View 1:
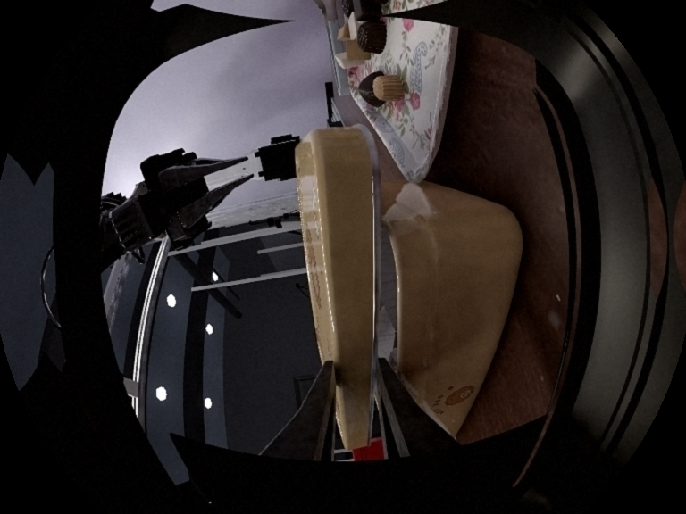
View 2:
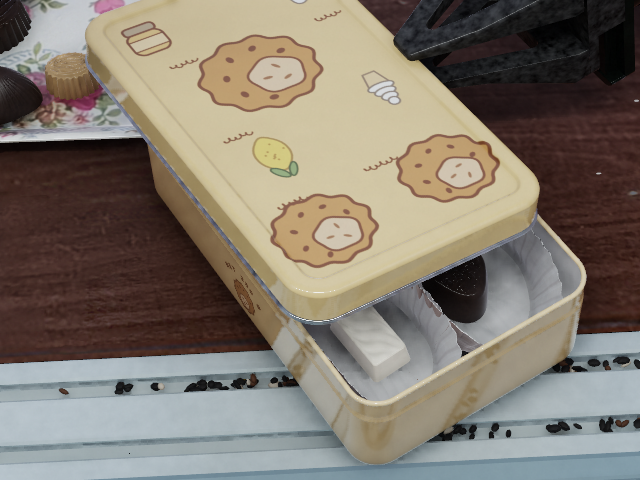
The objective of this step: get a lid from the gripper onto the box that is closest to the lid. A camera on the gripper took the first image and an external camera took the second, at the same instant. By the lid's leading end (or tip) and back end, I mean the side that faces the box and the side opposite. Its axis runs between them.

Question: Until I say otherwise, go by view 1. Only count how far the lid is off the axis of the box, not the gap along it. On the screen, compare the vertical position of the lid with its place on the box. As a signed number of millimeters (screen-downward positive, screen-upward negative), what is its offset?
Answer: -27.4 mm

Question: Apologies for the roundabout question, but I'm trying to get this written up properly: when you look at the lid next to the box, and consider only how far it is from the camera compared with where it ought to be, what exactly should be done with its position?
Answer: Move it farther from the camera

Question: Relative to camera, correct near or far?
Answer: Far

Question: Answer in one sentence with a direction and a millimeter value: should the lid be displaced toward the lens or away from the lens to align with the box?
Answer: It should be displaced 12.8 mm away from the lens.

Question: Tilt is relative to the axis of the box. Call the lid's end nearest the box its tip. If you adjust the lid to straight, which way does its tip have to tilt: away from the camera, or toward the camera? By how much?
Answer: Toward the camera, 8 degrees

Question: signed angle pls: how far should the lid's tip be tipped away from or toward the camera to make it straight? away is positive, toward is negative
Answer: -8°
